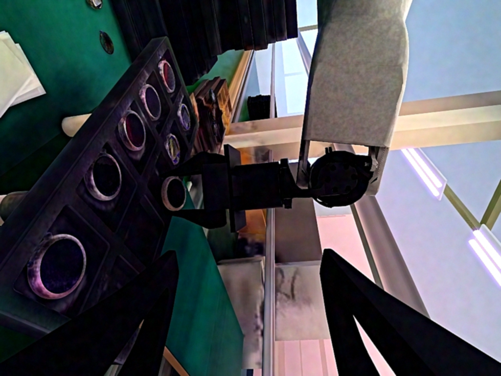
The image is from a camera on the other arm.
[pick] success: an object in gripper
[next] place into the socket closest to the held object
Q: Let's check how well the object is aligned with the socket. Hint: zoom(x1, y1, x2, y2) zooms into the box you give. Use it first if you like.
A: zoom(90, 110, 260, 280)
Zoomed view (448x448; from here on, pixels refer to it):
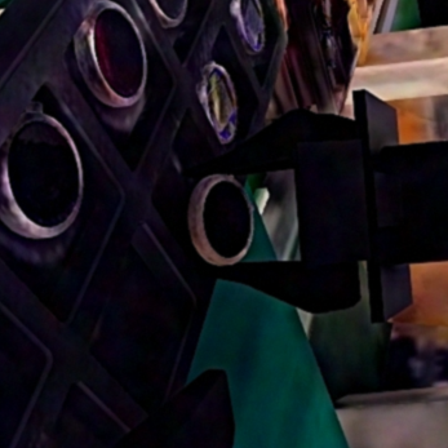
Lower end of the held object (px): (215, 220)
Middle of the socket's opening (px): (196, 193)
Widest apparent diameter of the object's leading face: 89 px
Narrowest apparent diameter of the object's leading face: 56 px
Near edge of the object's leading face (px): (185, 224)
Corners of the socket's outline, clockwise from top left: (188, 104), (232, 189), (203, 282), (149, 198)
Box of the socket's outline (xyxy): [149, 104, 232, 282]
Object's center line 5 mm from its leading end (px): (223, 219)
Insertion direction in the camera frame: [-0.98, 0.08, 0.15]
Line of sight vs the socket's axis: 64 degrees
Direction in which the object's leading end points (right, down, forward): [-0.93, 0.08, 0.36]
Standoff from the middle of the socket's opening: 9.6 mm
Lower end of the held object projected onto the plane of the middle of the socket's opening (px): (197, 222)
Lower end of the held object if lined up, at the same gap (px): (214, 191)
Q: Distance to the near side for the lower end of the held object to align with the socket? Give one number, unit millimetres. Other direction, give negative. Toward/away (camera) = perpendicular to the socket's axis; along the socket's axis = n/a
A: -1.9
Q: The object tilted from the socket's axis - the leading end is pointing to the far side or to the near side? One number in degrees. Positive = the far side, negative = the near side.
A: 12
